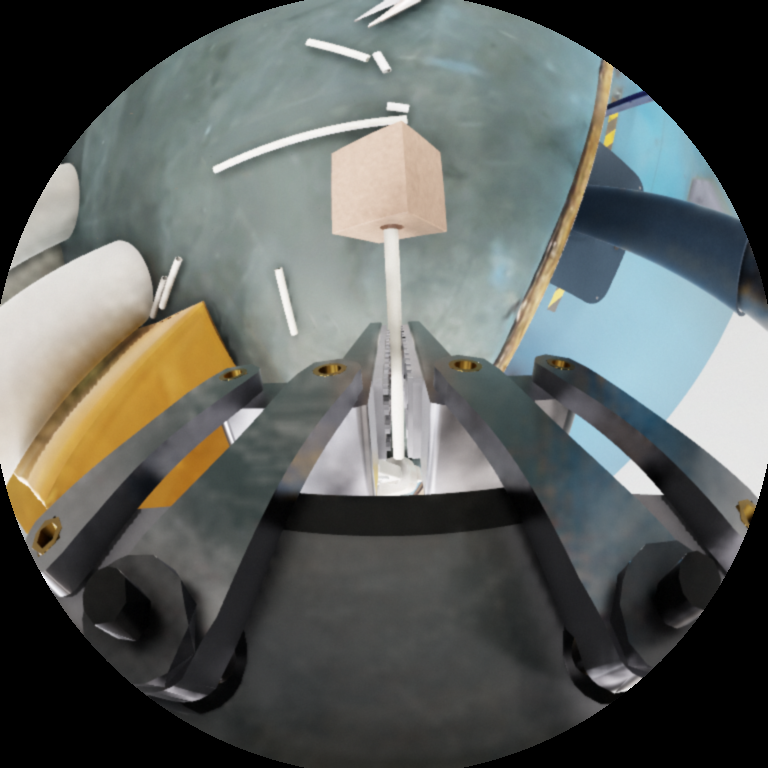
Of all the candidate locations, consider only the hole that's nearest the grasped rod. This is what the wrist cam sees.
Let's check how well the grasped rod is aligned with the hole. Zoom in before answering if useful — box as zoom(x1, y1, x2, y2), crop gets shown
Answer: zoom(320, 200, 440, 320)
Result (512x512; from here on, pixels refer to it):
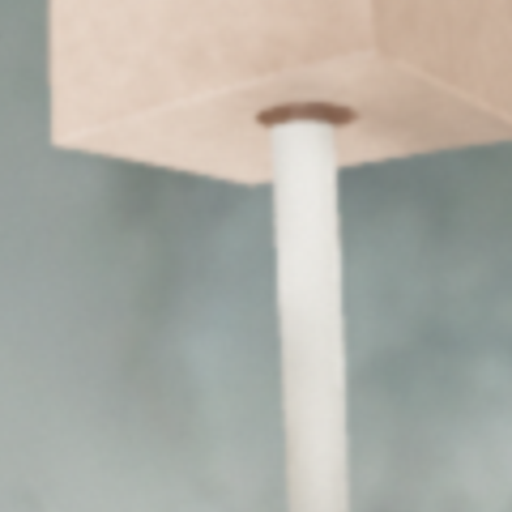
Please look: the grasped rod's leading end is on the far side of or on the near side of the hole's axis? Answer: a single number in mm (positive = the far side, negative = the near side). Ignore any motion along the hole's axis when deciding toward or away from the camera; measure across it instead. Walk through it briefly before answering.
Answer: Leading end at [302, 126], hole at [307, 117]
Gap along the axis ≈ 2.6 mm
Pushed straight in, it lands at [301, 98]
Its miss has a component of 18.7 px to the near side
Scale that way ≈ 3.1 px/mm
Offset = 18.7 / 3.1 = 6.0 mm
So: -6.0
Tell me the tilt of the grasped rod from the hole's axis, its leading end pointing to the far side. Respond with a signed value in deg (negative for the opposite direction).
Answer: -7
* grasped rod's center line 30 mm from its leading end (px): [316, 460]
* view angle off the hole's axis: 74 deg
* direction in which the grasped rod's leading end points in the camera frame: [-0.05, -0.91, -0.40]
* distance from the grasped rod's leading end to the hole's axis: 6.1 mm
